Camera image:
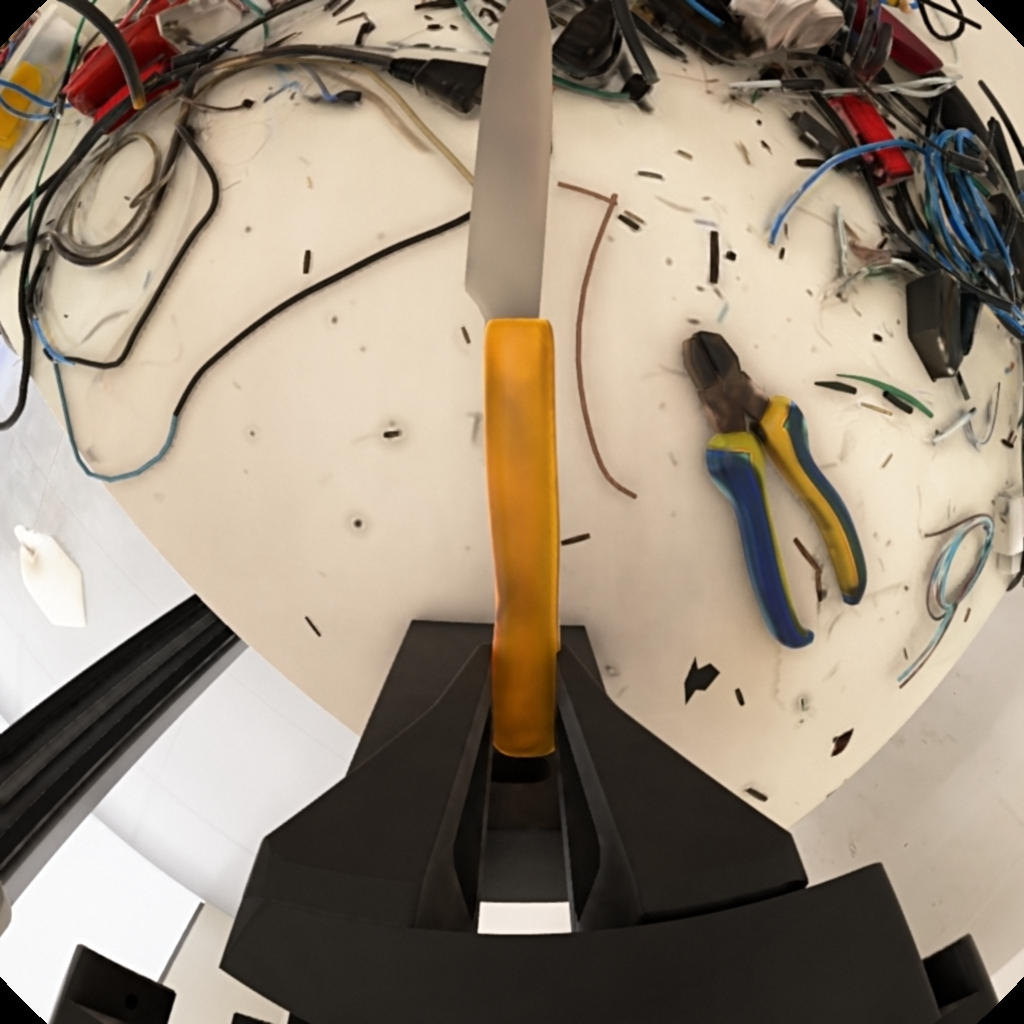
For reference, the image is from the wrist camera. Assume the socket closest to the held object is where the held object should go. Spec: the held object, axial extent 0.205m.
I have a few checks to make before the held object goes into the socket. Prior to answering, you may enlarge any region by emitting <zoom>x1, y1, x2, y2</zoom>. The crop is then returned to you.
<zoom>340, 500, 680, 840</zoom>
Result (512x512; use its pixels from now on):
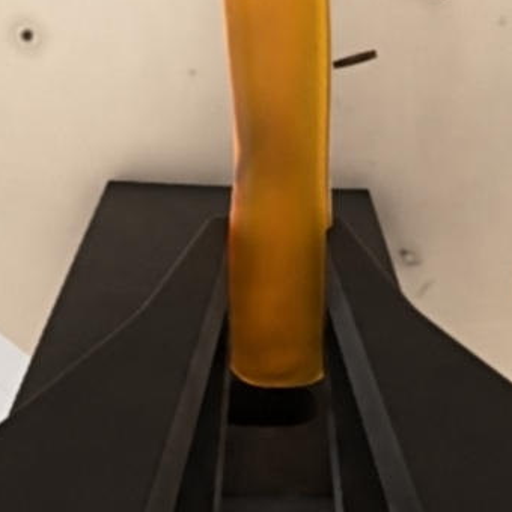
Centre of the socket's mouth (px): (260, 403)
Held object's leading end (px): (280, 376)
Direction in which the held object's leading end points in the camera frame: [0.02, 0.97, 0.22]
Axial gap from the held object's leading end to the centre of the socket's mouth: 5 mm
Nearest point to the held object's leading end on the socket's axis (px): (261, 383)
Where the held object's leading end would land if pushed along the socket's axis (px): (278, 396)
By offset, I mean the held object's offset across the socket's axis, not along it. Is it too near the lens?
No
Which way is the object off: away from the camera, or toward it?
away
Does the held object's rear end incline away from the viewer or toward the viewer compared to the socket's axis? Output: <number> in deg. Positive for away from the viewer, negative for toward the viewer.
-0.3
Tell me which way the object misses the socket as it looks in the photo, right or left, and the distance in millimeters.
Right, 3 millimeters
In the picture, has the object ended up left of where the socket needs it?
No
